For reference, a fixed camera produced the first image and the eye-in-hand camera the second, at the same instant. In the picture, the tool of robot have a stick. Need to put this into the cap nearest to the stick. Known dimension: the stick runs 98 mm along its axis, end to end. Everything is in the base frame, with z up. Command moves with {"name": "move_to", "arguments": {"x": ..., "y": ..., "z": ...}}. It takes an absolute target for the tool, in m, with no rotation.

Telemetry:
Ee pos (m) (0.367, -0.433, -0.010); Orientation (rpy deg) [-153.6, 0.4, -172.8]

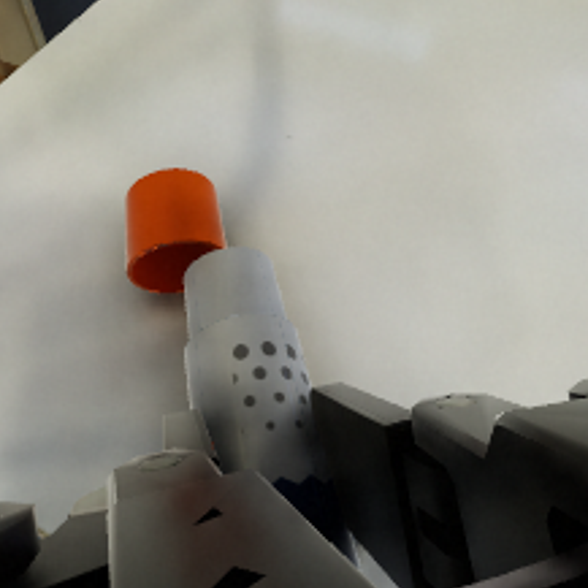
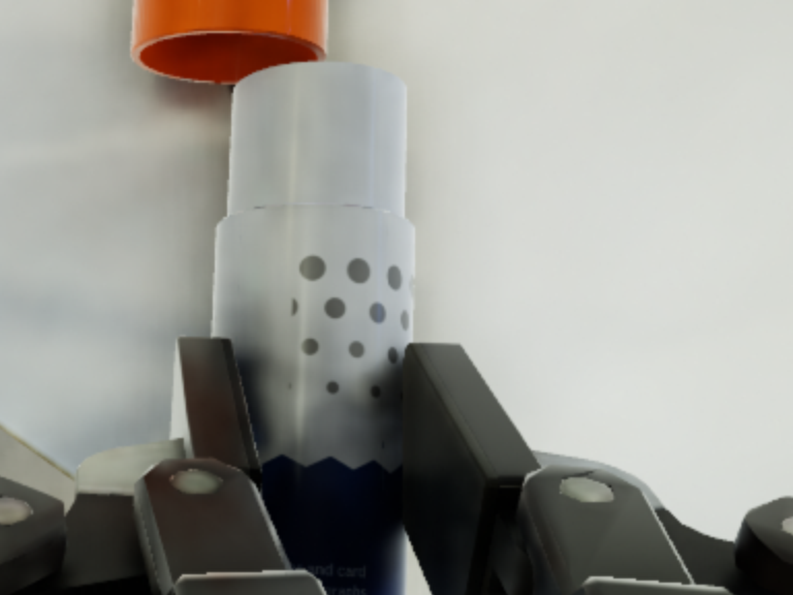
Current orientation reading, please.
[-153.6, 0.4, -172.8]

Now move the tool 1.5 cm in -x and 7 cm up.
{"name": "move_to", "arguments": {"x": 0.352, "y": -0.433, "z": 0.060}}
